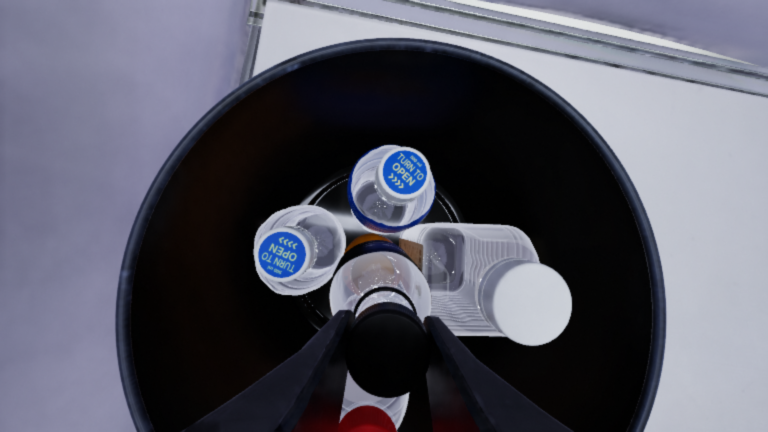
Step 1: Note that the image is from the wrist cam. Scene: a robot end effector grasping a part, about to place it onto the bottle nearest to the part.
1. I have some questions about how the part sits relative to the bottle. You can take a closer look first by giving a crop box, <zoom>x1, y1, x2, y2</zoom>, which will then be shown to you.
<zoom>330, 270, 460, 400</zoom>
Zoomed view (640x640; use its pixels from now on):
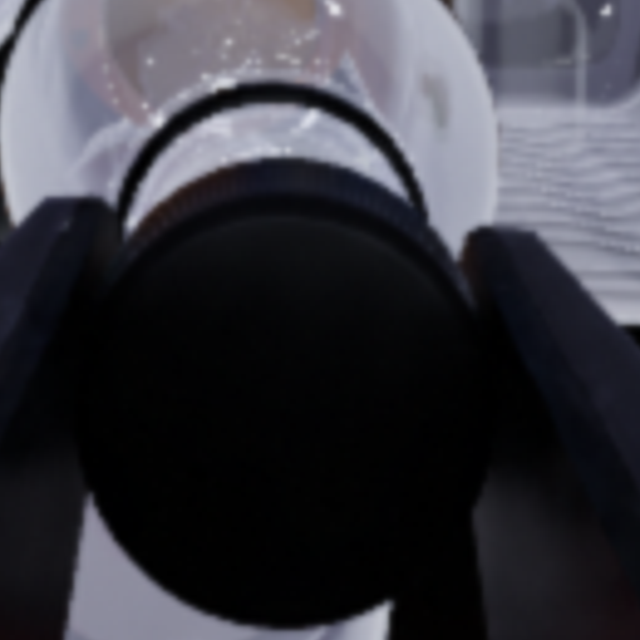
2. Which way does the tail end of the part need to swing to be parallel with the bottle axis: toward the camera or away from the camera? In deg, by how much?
away, 1.4 degrees
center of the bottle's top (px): (277, 287)
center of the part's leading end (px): (284, 355)
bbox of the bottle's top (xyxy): [135, 143, 418, 432]
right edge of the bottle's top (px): (416, 257)
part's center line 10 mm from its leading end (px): (284, 407)
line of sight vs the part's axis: 19.8 degrees
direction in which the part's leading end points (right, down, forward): [0.01, 0.06, 1.00]
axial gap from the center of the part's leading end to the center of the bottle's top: 15.7 mm
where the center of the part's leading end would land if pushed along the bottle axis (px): (271, 286)
